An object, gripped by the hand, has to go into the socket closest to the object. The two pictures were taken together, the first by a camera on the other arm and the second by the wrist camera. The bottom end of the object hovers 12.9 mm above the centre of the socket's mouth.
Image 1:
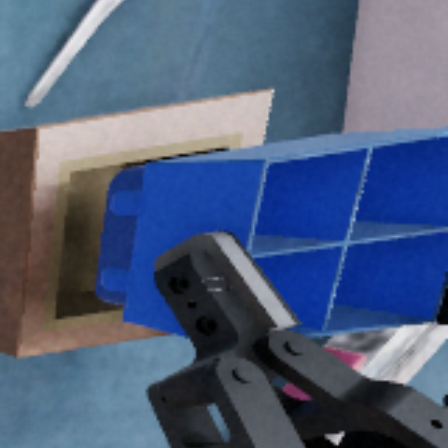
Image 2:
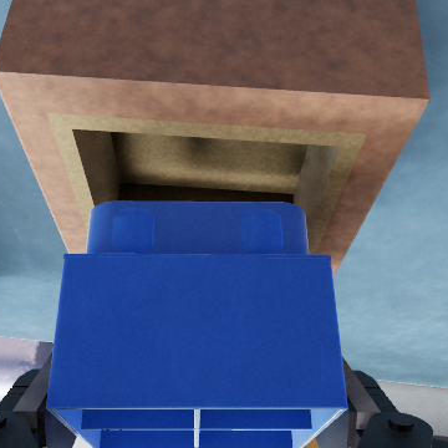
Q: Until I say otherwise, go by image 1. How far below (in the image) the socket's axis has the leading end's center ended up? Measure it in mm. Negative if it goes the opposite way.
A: -4.3
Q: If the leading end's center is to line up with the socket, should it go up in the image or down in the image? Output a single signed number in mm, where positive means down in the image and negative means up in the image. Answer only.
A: 4.3
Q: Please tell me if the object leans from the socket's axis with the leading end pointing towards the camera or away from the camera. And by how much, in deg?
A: away, 4°
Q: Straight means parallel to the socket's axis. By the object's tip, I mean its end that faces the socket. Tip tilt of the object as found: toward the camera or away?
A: As found, the tip is tilted 4° away from the camera.
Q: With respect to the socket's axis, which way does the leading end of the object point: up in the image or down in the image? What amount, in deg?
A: up, 1°
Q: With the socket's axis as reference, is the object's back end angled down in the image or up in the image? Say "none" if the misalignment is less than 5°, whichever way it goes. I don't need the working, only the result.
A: none
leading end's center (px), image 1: (174, 229)
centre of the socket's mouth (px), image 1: (137, 236)
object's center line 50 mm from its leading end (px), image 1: (336, 242)
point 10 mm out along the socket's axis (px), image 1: (163, 238)
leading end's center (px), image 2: (197, 254)
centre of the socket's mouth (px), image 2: (203, 211)
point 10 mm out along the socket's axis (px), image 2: (200, 239)
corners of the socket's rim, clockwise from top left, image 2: (71, 128), (340, 146), (294, 268), (108, 255)
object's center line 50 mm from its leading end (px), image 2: (197, 420)
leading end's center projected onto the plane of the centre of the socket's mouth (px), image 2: (200, 218)
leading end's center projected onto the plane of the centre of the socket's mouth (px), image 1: (141, 227)
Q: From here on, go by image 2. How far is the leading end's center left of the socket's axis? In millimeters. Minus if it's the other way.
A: 0.7
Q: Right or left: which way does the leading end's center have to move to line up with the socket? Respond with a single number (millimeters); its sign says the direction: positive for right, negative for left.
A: 0.7
